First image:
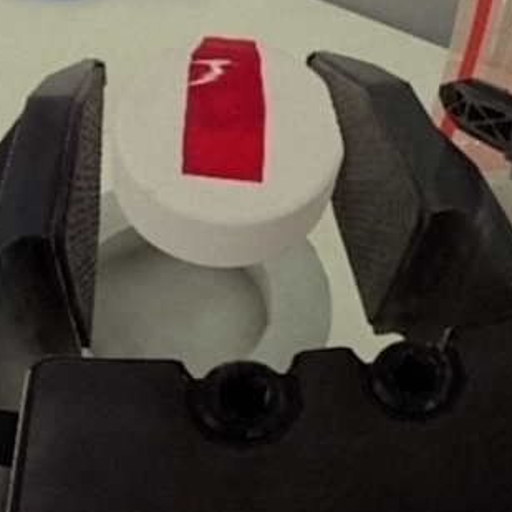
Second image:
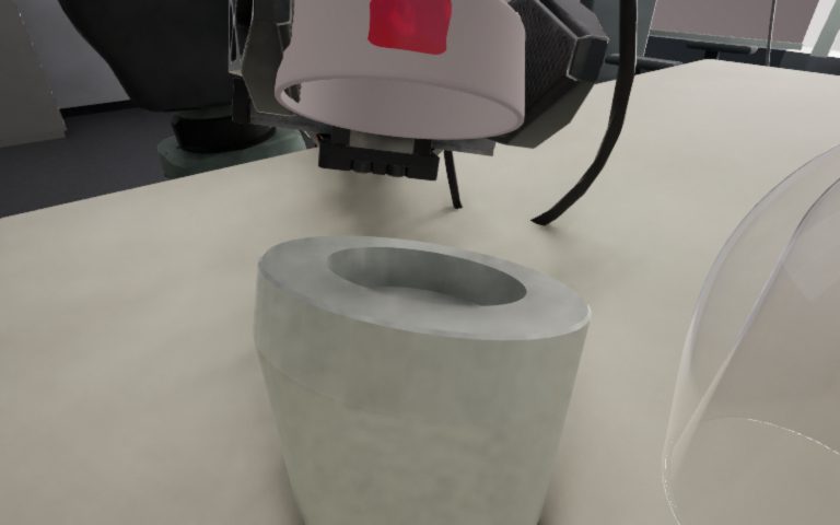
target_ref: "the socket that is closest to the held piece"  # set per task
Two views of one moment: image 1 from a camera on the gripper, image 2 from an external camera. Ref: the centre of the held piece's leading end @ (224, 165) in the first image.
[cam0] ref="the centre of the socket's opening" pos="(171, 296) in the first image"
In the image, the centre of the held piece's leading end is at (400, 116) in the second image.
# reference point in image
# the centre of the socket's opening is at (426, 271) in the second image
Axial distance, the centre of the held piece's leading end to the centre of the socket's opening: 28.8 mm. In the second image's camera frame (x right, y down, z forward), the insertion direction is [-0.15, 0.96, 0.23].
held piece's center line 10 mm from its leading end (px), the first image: (229, 133)
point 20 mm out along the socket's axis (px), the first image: (167, 244)
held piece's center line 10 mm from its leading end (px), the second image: (405, 54)
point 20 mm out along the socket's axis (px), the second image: (442, 174)
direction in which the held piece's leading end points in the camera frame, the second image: [-0.09, 0.99, 0.08]
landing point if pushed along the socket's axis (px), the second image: (377, 280)
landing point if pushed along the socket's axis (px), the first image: (220, 251)

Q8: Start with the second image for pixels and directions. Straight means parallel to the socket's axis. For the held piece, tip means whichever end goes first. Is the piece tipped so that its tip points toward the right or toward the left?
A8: Its tip points toward the right.

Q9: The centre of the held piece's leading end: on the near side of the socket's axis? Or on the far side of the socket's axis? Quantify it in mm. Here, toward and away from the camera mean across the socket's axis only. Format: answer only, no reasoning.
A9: near side, 12.4 mm

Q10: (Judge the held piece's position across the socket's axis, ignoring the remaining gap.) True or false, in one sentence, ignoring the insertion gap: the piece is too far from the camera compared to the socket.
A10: False, it is not too far from the camera.

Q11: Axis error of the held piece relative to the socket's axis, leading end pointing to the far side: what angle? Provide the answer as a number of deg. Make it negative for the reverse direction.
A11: -8
